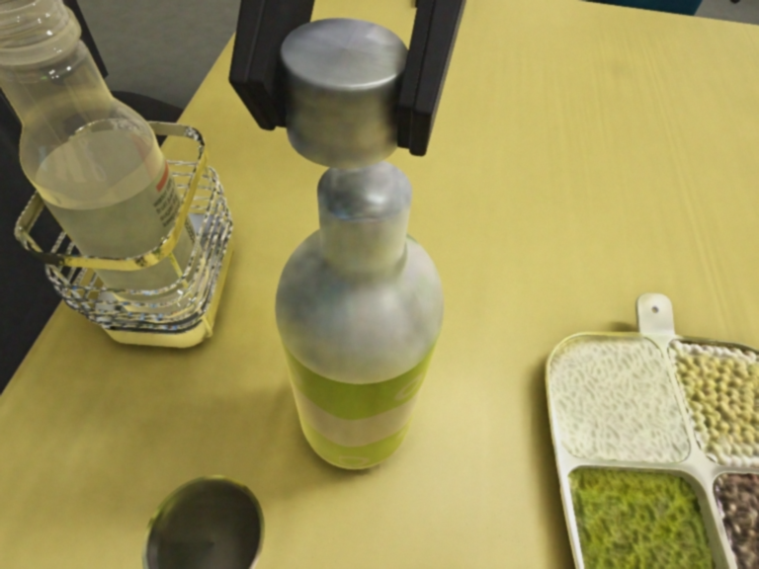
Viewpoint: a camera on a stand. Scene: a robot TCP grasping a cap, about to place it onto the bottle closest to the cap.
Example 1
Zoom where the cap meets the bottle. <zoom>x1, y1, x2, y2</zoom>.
<zoom>200, 0, 470, 270</zoom>
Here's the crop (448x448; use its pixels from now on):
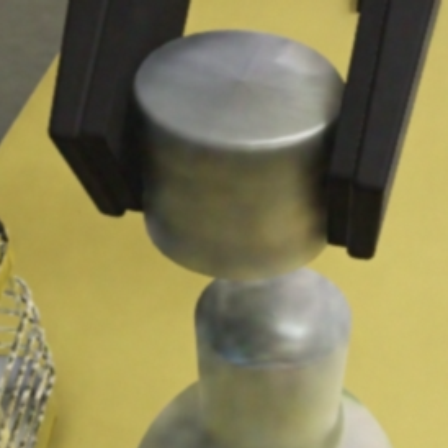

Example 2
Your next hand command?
Shift the cap 5.7 mm to the right and 1.5 mm nearer to the camera. Then guide it straight on.
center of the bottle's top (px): [273, 315]
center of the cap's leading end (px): [239, 222]
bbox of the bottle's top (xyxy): [194, 261, 352, 375]
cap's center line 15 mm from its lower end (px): [240, 132]
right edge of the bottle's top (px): [352, 317]
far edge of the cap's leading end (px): [242, 166]
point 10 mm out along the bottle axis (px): [275, 270]
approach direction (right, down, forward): [-0.05, 0.56, 0.83]
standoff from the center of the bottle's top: 18.0 mm
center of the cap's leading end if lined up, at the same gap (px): [277, 230]
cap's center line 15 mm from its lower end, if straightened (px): [239, 134]
